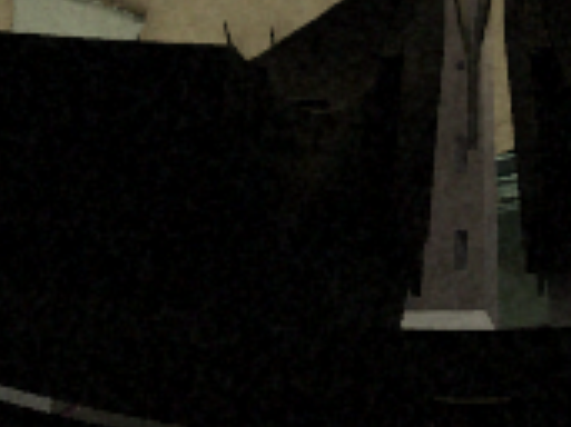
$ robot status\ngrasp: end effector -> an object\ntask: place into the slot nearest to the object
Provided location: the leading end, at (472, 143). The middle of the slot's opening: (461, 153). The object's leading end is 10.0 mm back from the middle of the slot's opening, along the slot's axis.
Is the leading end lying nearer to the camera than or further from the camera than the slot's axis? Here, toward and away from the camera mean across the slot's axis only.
nearer
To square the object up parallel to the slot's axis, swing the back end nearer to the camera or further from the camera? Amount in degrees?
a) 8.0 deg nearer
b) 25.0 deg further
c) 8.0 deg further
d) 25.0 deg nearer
a
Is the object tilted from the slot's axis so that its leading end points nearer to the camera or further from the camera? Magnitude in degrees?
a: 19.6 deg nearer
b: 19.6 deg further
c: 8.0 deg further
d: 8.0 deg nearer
d
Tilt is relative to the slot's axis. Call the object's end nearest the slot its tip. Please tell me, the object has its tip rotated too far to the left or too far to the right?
Too far to the left.
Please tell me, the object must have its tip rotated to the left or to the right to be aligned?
To the right.
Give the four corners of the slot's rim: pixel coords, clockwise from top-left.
(455, 135), (467, 134), (467, 172), (455, 173)
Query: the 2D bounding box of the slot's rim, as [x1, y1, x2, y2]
[455, 134, 467, 173]
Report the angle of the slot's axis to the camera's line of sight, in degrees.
22.6 deg
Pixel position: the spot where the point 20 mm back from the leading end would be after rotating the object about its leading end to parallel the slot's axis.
(461, 106)
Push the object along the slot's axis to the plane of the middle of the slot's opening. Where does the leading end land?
(476, 159)
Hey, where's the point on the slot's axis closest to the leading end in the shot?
(455, 137)
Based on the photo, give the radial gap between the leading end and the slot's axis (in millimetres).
3.9 mm
